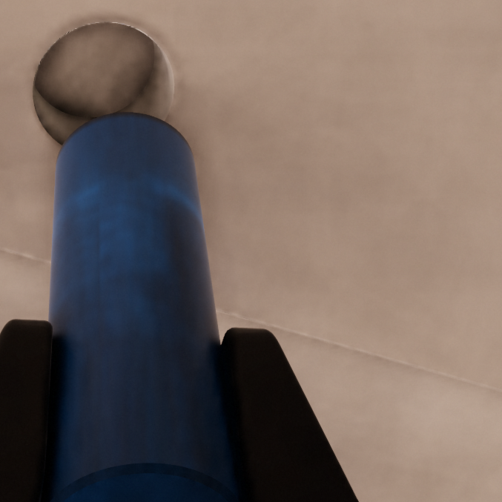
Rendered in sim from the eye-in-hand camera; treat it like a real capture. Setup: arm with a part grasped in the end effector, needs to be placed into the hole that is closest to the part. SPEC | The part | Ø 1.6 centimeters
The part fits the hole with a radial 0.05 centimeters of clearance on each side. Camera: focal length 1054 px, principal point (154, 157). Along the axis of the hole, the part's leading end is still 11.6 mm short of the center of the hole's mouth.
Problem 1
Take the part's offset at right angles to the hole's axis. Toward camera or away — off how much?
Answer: 5.3 mm away from the camera.
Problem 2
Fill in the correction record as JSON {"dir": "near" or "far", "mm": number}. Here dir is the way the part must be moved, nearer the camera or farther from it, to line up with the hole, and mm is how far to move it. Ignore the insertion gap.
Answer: {"dir": "near", "mm": 5.3}
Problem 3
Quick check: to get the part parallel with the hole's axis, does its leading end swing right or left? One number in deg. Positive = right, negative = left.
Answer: -10
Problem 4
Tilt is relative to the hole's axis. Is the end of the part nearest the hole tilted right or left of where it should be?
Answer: right
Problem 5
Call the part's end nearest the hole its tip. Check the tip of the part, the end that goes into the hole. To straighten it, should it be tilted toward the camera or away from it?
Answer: Away from it
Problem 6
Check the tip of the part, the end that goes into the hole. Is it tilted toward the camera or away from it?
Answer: Toward the camera
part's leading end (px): (125, 168)
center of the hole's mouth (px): (104, 91)
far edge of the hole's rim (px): (126, 151)
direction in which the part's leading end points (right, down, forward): [-0.05, -0.57, 0.82]
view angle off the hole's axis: 21°
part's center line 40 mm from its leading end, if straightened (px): (197, 368)
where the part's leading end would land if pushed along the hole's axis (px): (111, 131)
